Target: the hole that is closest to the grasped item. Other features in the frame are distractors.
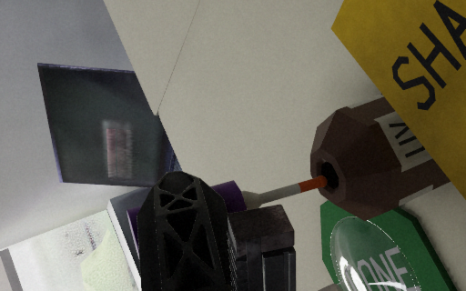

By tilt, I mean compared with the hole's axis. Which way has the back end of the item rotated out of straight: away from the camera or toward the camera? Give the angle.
Away from the camera, 8°

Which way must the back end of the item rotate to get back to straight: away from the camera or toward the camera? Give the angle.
Toward the camera, 8°

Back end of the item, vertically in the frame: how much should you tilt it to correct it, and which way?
6°, down

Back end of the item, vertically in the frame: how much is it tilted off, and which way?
6°, up

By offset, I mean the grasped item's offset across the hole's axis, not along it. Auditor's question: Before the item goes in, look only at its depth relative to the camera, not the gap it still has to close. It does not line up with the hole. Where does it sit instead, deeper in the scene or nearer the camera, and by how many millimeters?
Nearer the camera, 3.1 mm

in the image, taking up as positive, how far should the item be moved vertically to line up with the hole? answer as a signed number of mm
+1.2 mm

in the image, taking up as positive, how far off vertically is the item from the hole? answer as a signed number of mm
-1.2 mm

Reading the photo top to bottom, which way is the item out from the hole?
Toward the bottom
